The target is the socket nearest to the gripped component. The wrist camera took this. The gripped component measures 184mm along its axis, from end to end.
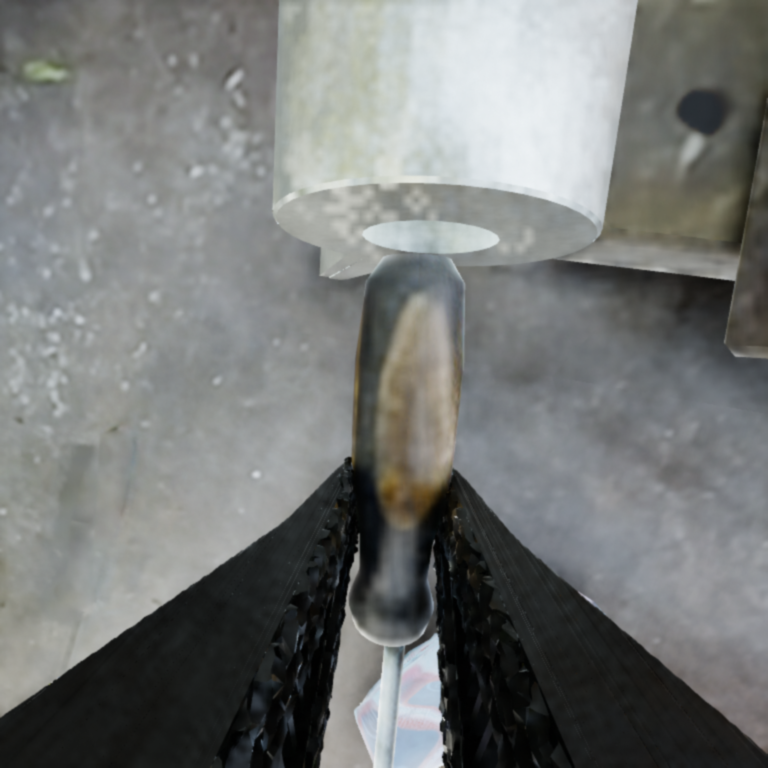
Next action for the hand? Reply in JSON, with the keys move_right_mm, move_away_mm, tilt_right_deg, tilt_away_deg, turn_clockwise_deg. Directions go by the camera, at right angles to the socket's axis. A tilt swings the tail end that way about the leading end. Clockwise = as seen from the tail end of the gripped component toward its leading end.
{"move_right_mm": 2.1, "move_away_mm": -6.3, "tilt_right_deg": 0, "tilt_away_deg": 0, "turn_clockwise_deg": 0}
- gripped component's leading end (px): (417, 254)
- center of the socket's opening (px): (429, 239)
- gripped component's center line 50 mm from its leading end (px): (399, 477)
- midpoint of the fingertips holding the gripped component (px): (398, 481)
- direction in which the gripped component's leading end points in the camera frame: [0.07, -0.99, -0.15]
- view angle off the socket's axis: 77°
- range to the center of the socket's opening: 7.9 cm
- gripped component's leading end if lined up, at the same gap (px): (428, 249)
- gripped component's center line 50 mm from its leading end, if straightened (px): (398, 477)
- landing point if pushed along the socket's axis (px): (418, 246)
